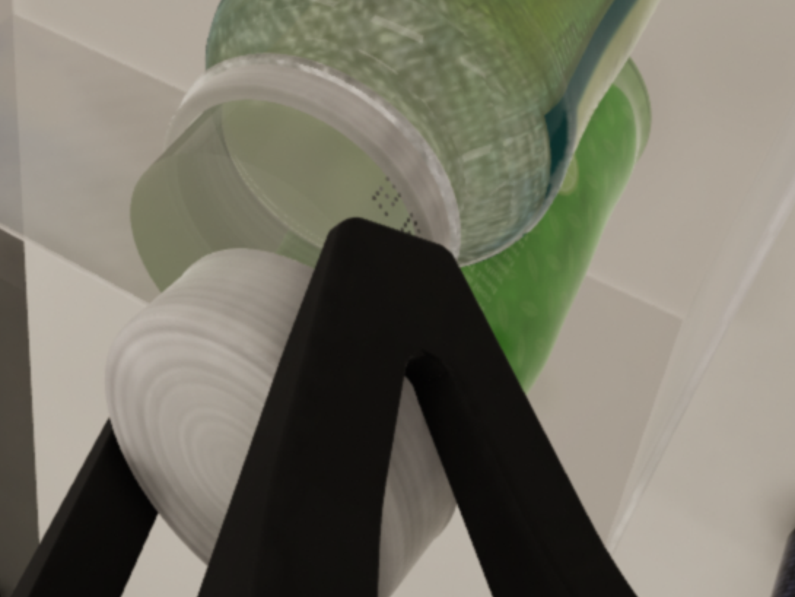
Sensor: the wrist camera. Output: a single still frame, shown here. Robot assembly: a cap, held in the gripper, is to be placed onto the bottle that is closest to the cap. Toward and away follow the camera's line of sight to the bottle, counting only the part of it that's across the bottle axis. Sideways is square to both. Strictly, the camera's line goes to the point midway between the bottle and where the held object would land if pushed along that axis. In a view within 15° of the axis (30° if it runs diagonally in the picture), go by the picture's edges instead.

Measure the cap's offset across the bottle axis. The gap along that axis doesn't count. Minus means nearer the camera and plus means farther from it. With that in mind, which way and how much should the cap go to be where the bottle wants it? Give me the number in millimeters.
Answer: -2.4 mm
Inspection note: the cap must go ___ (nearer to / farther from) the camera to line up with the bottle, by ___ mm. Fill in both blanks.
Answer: Nearer to, 2.4 mm
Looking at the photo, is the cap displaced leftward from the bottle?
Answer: No
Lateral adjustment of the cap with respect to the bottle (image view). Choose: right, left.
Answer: Left
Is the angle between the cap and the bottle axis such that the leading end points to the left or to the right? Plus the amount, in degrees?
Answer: 9° right
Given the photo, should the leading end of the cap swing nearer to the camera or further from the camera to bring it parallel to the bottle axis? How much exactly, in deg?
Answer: 2° nearer
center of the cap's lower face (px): [303, 401]
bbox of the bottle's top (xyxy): [129, 152, 377, 380]
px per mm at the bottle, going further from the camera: 5.0
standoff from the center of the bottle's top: 8.1 mm
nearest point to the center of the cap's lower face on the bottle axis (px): [212, 316]
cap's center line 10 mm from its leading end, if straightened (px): [260, 469]
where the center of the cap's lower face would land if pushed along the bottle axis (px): [335, 352]
